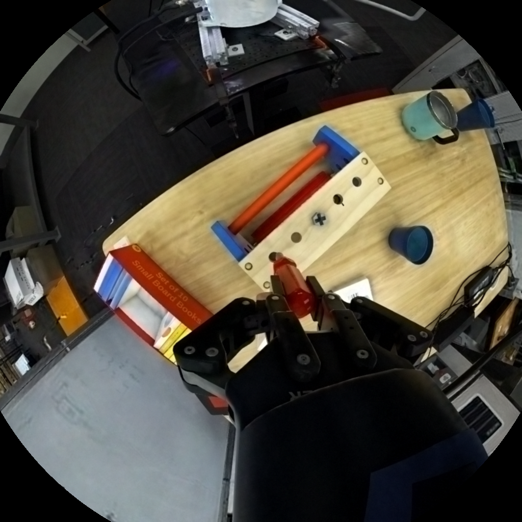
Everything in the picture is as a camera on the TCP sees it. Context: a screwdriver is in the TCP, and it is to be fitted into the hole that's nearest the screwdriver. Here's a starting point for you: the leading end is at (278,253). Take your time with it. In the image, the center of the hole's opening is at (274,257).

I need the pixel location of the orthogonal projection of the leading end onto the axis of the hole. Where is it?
(274,259)
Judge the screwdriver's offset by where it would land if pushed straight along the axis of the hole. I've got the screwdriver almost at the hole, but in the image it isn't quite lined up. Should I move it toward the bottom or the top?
bottom
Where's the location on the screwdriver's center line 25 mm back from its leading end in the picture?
(280,259)
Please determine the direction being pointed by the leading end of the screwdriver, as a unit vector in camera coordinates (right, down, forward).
[-0.04, -0.31, 0.95]
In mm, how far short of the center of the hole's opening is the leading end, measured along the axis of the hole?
Unclear from nearly end-on: probably 10 to 39 mm. A look from the side would help.
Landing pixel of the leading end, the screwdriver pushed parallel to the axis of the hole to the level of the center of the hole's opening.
(277,251)
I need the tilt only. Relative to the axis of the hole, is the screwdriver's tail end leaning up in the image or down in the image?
Down
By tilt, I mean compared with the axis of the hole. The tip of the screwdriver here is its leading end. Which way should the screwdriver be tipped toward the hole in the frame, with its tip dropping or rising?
dropping
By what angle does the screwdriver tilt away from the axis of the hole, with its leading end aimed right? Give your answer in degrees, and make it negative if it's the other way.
-3
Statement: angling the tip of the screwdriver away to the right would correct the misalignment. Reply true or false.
true
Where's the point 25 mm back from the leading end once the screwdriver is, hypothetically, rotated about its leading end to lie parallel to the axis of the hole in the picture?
(279,257)
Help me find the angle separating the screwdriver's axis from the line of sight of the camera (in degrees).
18
